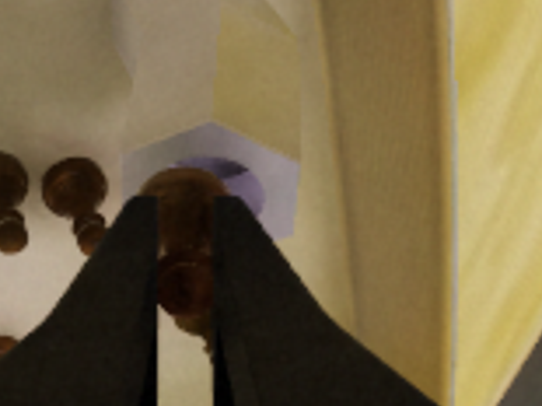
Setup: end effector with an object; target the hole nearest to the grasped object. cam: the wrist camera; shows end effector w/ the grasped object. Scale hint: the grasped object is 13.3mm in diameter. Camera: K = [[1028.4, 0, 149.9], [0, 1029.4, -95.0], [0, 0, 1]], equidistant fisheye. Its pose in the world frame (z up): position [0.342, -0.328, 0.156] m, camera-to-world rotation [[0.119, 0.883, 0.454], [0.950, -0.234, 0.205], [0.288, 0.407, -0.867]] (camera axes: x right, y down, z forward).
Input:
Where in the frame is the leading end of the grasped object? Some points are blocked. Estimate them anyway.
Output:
(184, 208)
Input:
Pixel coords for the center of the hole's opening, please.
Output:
(208, 197)
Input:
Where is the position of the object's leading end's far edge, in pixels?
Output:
(180, 250)
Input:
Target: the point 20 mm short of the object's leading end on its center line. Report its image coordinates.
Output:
(183, 304)
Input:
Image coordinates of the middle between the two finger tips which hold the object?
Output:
(185, 236)
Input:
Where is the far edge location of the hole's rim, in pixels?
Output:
(204, 235)
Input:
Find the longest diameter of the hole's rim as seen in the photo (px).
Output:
112 px
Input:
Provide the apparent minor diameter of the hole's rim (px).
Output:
79 px
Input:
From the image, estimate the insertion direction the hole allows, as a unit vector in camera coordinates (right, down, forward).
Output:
[0.11, -0.47, 0.88]
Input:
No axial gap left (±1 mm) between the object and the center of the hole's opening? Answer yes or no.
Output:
no
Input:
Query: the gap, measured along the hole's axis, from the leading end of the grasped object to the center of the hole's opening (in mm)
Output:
10.5 mm
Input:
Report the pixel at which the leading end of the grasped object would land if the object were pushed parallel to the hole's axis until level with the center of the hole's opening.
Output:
(190, 154)
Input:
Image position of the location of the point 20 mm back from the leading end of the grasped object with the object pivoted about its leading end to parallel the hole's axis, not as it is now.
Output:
(169, 330)
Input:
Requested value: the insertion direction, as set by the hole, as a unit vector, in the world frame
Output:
[0.00, 0.39, -0.92]
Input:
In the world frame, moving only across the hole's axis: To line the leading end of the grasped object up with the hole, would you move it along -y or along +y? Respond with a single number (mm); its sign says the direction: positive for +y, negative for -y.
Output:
1.6
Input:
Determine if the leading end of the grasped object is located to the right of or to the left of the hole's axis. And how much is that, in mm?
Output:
left, 3.1 mm
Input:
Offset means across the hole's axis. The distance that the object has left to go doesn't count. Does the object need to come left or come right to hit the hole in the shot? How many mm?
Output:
Right, 3.1 mm
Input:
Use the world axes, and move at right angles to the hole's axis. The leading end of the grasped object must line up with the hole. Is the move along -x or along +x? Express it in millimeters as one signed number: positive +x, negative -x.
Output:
8.2
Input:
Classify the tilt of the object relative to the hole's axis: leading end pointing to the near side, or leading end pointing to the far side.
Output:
far side
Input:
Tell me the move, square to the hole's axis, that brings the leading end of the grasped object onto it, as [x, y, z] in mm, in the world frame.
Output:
[8.2, 1.6, 0.7]
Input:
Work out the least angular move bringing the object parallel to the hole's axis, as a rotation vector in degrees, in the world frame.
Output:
[6, 11, 4]
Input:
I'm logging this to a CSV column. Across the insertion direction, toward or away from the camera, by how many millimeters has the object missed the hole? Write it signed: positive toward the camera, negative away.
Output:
7.8
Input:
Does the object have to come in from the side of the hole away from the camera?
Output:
No
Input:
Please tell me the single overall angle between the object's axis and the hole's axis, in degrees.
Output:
12.8 degrees
